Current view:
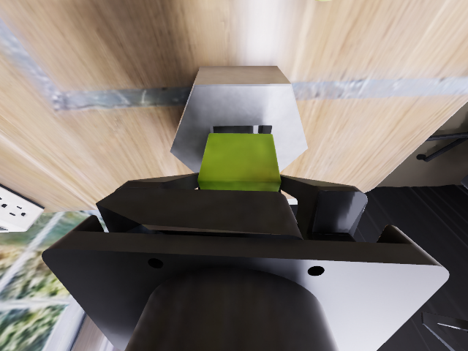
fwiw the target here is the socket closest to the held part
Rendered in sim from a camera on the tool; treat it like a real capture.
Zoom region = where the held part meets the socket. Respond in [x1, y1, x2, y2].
[190, 90, 300, 200]
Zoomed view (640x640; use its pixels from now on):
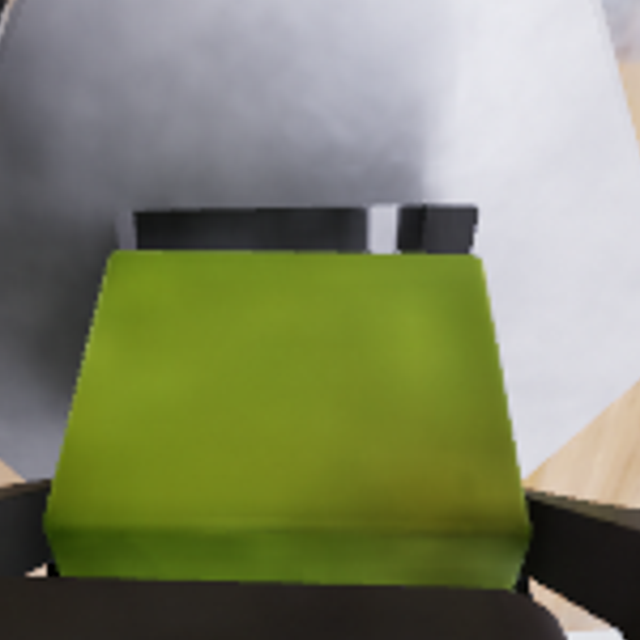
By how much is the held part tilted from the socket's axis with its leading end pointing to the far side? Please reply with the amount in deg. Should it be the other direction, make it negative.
-1
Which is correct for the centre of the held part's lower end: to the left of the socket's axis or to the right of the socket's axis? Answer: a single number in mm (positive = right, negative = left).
-0.6
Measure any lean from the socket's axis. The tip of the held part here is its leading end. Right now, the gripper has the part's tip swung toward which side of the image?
Right
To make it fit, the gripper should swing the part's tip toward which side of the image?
Left
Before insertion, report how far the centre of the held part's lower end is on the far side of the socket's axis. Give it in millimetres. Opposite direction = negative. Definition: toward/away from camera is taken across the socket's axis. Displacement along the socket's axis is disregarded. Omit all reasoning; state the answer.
0.3
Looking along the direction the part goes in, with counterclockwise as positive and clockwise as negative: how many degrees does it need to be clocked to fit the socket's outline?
-2°
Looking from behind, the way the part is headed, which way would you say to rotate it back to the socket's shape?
Clockwise.
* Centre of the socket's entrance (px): (292, 350)
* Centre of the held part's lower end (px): (293, 383)
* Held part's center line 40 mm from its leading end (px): (286, 571)
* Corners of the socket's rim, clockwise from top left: (114, 210), (482, 203), (426, 455), (144, 464)
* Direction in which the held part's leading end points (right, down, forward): [0.05, -0.77, 0.63]
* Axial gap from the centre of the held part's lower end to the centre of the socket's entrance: 8.7 mm
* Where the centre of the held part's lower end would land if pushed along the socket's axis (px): (289, 351)
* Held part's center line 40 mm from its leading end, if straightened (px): (314, 565)
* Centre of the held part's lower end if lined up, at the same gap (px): (296, 382)
